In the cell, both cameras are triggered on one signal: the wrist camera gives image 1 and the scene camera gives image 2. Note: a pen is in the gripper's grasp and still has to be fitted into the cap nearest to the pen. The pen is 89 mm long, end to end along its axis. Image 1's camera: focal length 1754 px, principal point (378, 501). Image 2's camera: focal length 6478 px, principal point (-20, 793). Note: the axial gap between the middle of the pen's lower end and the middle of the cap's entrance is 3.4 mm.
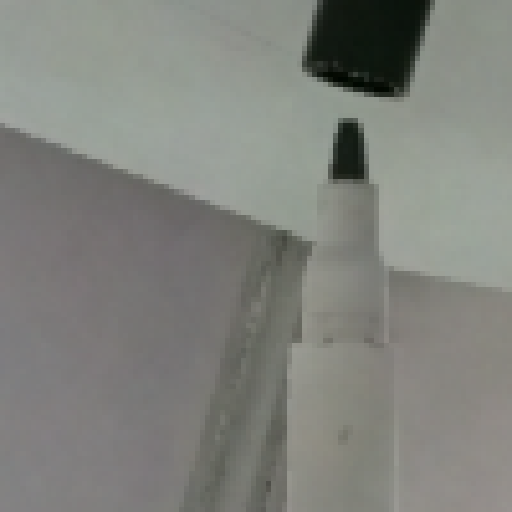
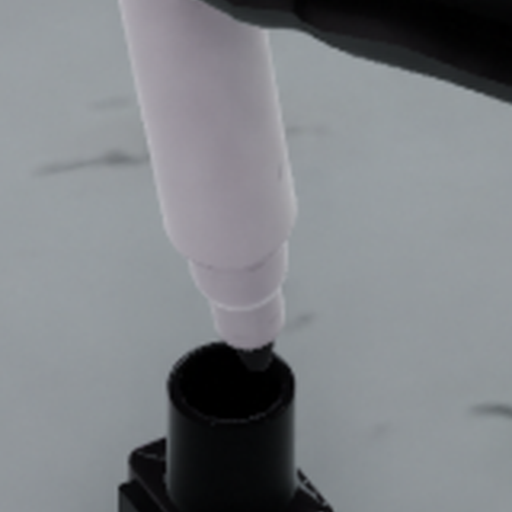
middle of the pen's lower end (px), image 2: (258, 362)
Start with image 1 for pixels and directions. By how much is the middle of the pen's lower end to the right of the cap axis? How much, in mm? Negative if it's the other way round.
+0.4
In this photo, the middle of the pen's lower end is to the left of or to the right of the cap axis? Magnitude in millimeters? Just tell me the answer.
right, 0.4 mm
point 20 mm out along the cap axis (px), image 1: (290, 317)
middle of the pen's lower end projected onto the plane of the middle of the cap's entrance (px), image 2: (258, 397)
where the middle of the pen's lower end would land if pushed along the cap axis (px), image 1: (360, 78)
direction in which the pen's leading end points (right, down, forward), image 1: [0.02, -1.00, -0.06]
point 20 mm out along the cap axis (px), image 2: (231, 173)
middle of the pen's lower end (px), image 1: (349, 119)
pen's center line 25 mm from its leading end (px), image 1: (343, 427)
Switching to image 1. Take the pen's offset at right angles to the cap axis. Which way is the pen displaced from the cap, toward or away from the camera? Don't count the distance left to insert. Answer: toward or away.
toward
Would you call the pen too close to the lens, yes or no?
Yes
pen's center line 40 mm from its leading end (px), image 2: (194, 24)
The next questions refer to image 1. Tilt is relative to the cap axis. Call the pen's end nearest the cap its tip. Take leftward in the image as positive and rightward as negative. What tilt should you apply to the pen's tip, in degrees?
-14°
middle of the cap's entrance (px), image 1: (353, 82)
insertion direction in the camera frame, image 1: [0.26, -0.96, -0.04]
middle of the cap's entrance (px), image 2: (231, 383)
